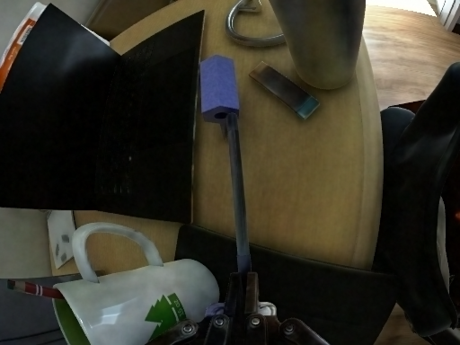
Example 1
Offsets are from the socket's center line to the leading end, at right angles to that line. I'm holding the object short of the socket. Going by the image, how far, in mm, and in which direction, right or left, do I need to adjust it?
8.7 mm, left

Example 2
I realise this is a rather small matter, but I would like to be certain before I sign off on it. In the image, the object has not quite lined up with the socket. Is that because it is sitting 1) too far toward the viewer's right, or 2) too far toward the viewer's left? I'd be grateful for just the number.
1

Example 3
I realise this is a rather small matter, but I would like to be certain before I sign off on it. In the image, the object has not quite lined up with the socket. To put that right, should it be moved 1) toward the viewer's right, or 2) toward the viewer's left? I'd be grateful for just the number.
2
